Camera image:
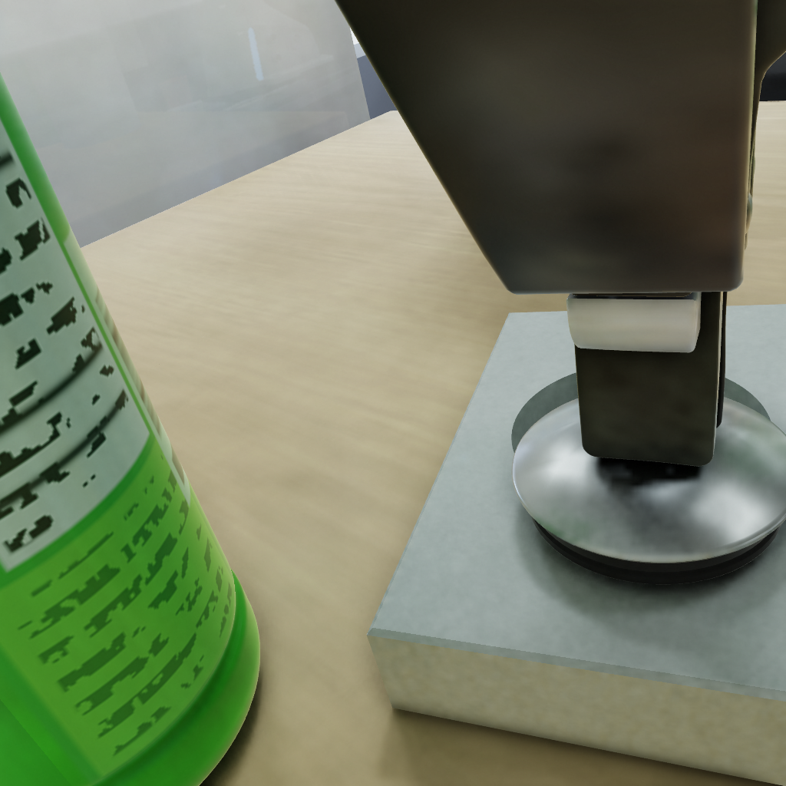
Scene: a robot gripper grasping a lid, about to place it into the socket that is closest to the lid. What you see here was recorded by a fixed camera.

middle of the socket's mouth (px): x=634, y=426
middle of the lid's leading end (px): x=648, y=494
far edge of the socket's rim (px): x=632, y=361
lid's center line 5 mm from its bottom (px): x=648, y=474
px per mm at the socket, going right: 4.8
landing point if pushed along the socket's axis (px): x=649, y=500
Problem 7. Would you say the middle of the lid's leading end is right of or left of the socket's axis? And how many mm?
2.2 mm right
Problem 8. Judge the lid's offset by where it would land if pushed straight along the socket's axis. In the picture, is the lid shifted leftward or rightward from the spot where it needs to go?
It's shifted rightward.
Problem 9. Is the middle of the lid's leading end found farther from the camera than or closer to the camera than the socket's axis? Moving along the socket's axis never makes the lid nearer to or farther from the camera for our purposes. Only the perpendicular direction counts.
closer
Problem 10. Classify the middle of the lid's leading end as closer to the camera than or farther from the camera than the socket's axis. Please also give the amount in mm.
24.1 mm closer
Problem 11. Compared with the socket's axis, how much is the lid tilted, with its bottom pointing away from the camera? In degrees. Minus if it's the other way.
-1
